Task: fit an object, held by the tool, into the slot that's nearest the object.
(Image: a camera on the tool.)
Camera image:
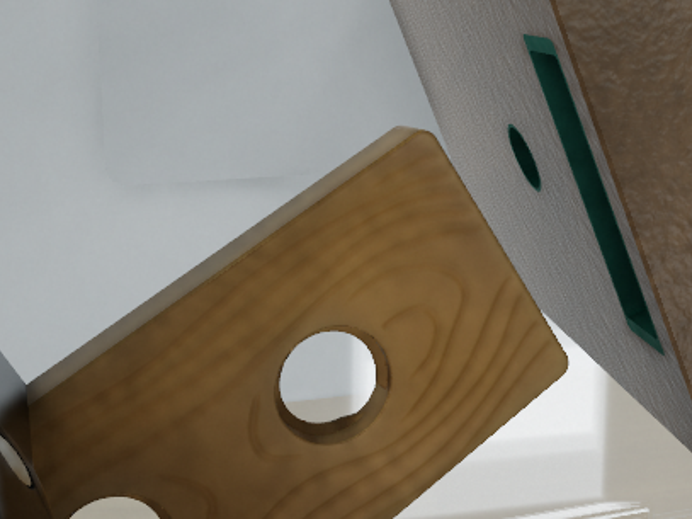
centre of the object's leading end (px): x=491, y=243
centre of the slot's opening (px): x=593, y=194
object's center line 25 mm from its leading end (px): x=338, y=361
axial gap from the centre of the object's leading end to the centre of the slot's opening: 15 mm
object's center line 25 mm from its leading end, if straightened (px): x=316, y=324
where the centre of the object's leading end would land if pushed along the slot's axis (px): x=587, y=198
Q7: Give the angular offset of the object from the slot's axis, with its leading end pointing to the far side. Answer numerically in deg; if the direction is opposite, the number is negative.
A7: 5
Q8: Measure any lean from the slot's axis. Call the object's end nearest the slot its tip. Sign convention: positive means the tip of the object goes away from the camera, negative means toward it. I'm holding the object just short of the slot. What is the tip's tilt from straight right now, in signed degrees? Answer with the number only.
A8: 5
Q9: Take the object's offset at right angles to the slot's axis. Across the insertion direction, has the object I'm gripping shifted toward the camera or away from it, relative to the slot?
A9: It has shifted away from the camera.
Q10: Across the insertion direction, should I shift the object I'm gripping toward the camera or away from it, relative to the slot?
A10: I should shift it toward the camera.
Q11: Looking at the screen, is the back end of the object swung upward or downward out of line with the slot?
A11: downward
